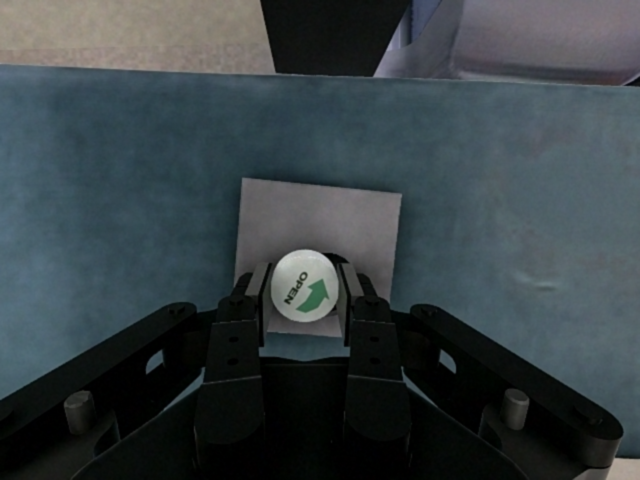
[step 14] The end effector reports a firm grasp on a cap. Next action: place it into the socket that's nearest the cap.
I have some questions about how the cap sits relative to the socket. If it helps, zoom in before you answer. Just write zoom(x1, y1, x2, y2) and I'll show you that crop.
zoom(240, 200, 430, 390)
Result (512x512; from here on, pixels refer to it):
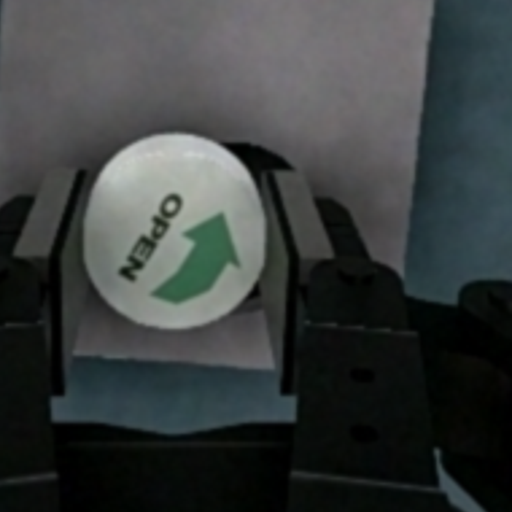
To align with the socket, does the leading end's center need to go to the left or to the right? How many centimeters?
1.1 cm right
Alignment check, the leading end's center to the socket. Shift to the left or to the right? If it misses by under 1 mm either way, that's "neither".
right
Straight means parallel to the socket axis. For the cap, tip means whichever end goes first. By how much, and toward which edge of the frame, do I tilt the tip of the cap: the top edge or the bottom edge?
6° toward the bottom edge
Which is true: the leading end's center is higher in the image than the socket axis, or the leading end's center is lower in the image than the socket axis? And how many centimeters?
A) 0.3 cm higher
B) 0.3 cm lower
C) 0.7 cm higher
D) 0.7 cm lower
A
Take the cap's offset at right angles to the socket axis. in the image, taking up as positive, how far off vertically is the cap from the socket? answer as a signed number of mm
+3 mm
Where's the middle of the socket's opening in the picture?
[232, 229]
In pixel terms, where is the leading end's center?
[175, 218]
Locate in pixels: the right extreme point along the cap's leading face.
[262, 217]
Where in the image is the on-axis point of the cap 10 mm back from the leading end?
[175, 236]
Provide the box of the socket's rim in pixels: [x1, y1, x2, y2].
[144, 142, 318, 314]
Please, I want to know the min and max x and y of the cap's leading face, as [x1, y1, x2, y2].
[87, 133, 261, 301]
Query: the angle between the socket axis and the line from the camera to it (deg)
13
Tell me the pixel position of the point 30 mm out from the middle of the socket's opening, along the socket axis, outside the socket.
[243, 270]
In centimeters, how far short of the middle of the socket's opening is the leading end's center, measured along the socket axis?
Unclear from nearly end-on: about 0 to 1.5 cm. A look from the side would settle it.
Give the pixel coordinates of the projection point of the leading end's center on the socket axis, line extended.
[233, 233]
